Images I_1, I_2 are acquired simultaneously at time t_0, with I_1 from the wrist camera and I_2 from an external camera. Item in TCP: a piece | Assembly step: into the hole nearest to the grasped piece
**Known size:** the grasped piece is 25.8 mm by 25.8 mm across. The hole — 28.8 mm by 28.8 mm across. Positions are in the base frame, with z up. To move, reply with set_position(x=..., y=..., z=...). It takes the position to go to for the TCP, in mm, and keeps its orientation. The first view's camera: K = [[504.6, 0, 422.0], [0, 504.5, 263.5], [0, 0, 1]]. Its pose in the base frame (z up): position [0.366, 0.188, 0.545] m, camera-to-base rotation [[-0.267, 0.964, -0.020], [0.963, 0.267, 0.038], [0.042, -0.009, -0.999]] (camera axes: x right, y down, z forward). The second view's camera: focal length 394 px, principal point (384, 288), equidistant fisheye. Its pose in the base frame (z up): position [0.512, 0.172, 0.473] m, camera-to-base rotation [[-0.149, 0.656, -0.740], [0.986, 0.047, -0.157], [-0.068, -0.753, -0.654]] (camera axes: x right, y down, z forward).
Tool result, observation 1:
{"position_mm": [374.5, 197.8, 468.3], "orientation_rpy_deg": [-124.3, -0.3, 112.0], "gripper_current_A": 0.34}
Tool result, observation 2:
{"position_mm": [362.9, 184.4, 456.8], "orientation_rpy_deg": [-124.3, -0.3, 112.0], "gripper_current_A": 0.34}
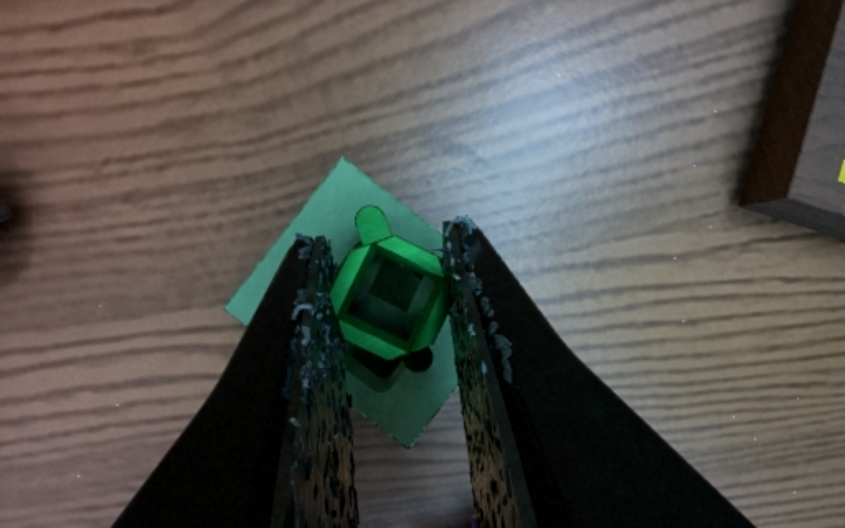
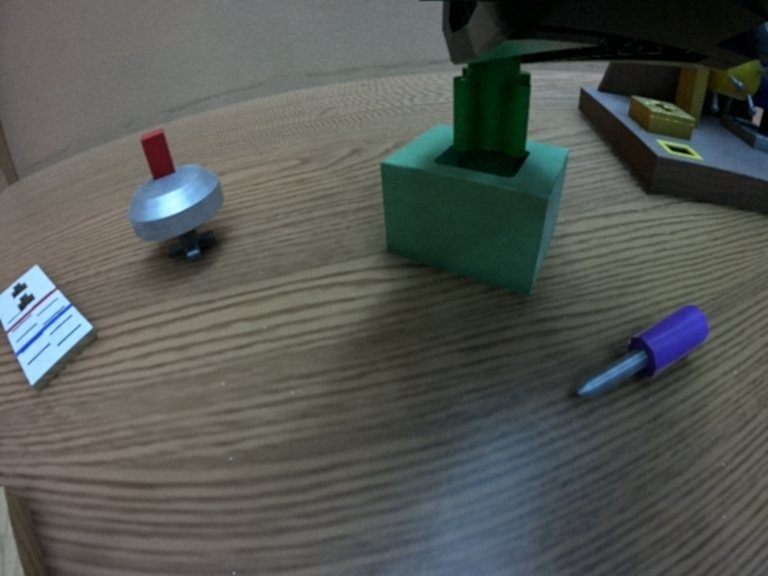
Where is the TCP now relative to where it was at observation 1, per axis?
[-11.6, -13.4, -11.5]

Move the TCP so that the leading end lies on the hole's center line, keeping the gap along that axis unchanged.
set_position(x=372.6, y=181.0, z=456.8)
